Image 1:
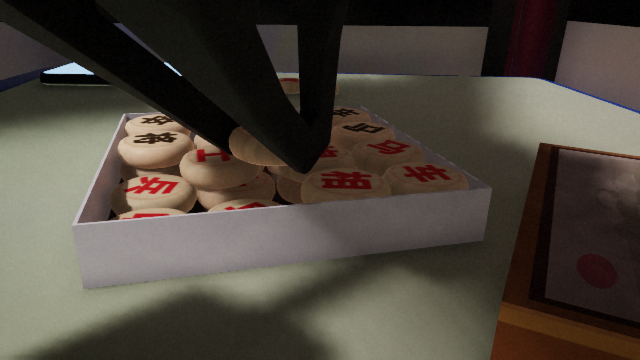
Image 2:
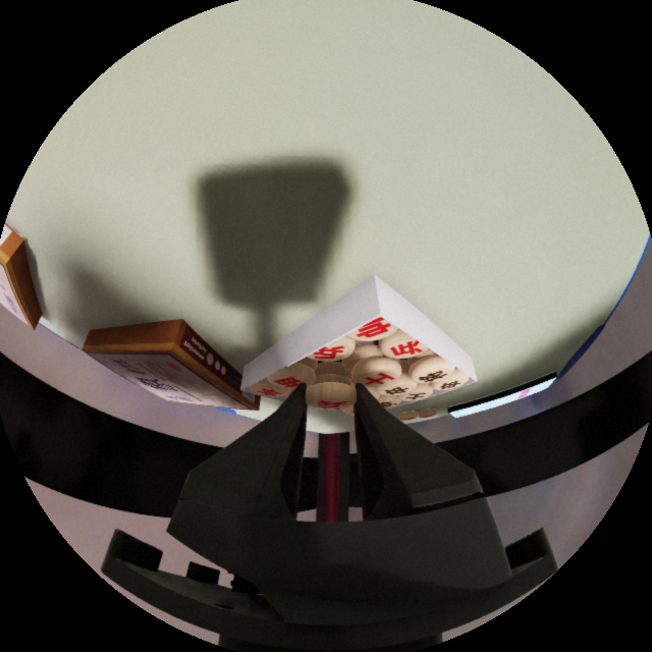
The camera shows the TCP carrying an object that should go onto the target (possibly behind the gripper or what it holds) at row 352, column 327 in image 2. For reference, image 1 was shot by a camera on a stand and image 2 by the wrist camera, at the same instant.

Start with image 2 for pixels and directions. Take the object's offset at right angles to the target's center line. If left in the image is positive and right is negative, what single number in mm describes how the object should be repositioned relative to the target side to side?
+2.0 mm
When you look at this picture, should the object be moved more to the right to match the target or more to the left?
left
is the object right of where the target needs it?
yes
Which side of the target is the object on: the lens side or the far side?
the far side
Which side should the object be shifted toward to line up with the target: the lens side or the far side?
the lens side
